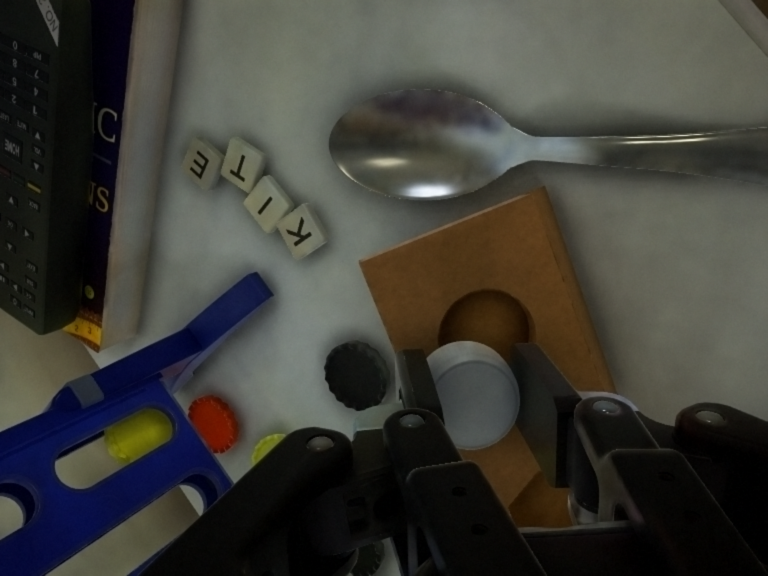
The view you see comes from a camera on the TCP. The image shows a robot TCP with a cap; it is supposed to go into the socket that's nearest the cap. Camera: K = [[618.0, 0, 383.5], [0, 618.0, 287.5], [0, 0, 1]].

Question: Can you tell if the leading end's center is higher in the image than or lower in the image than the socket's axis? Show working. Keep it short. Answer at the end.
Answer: Leading end at [463, 389], socket at [487, 338]
Gap along the axis ≈ 15.6 mm
Pushed straight in, it lands at [454, 375]
Its miss has a component of 37.2 px toward the bottom of the picture
Scale that way ≈ 3.21 px/mm
Offset = 37.2 / 3.21 = 11.6 mm
Answer: Lower
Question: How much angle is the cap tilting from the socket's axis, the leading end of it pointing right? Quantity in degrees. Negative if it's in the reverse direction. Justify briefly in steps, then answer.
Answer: Leading end at [463, 389]
10 mm back along its center line: [470, 401]
If it were straight, that would be at [469, 399]
The difference has a component of 1.2 px right
At about 3.75 px/mm, that's 1.2 / 3.75 = 0.3 mm
Its rear end leans asin(0.3 / 10) = 2° that way, so its leading end points left
Answer: -2
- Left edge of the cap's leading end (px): [413, 390]
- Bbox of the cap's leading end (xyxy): [413, 340, 512, 436]
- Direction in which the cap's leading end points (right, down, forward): [-0.07, -0.16, 0.98]
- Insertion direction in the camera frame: [-0.04, -0.11, 0.99]
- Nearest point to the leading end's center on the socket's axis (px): [498, 348]
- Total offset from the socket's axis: 15.2 mm
